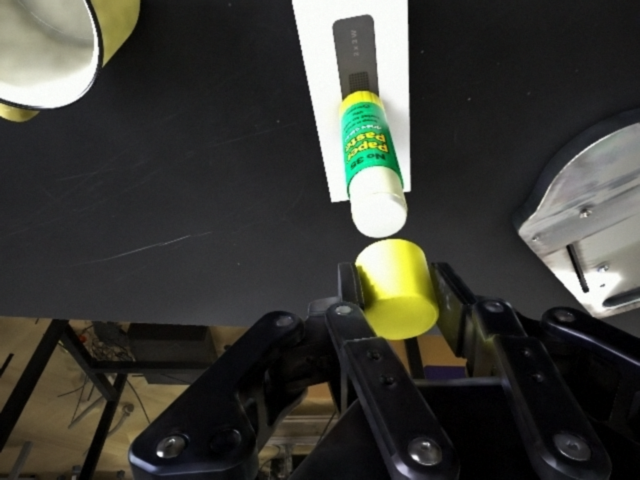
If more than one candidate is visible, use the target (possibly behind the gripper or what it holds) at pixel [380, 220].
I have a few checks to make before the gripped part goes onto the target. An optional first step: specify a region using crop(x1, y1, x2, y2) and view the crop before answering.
crop(260, 170, 480, 390)
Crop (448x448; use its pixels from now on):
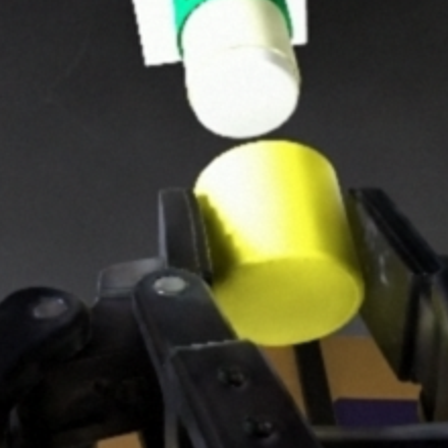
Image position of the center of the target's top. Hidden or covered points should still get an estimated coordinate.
(246, 102)
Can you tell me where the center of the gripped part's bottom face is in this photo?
(264, 191)
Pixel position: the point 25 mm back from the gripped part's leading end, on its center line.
(282, 286)
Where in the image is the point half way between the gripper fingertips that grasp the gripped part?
(267, 232)
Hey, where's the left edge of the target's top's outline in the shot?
(194, 111)
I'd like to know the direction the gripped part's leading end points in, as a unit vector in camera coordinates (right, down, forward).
[0.00, -0.69, 0.73]
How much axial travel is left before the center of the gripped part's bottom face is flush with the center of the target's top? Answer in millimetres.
27 mm
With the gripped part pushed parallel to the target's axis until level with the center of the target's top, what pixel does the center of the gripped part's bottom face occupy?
(249, 106)
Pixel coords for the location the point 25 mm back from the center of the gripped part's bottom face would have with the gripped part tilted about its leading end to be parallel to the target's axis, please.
(282, 288)
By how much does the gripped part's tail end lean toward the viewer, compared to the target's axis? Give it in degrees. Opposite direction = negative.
1.5
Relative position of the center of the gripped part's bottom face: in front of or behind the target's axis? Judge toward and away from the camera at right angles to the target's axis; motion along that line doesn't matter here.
Behind
